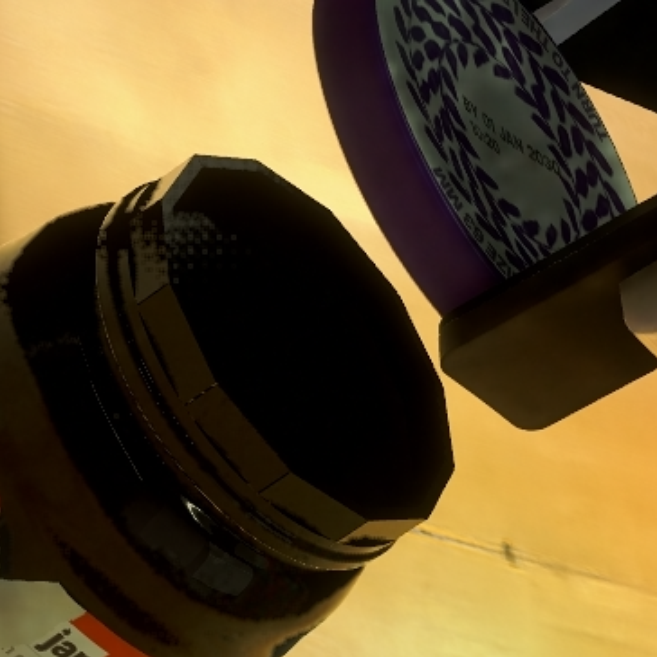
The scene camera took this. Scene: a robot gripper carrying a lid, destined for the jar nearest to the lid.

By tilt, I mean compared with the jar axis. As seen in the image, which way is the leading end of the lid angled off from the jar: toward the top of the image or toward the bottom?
top

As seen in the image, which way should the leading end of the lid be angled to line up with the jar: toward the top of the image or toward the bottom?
bottom

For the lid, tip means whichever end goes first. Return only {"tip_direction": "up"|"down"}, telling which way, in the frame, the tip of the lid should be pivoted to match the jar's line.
{"tip_direction": "down"}

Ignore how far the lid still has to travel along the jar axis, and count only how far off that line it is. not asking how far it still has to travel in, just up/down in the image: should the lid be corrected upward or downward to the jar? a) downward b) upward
a

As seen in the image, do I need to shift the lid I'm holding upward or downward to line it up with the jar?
downward

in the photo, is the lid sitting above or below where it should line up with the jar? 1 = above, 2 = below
1

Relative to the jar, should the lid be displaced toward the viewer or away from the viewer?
Away from the viewer

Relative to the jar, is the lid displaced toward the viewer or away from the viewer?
Toward the viewer

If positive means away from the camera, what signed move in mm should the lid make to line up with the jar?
+7 mm

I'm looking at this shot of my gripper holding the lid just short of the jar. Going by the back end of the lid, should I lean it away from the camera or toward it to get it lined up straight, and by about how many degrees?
Toward the camera, 3°

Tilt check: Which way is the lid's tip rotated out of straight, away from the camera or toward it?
The tip is rotated 3° toward the camera.

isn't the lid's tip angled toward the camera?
yes
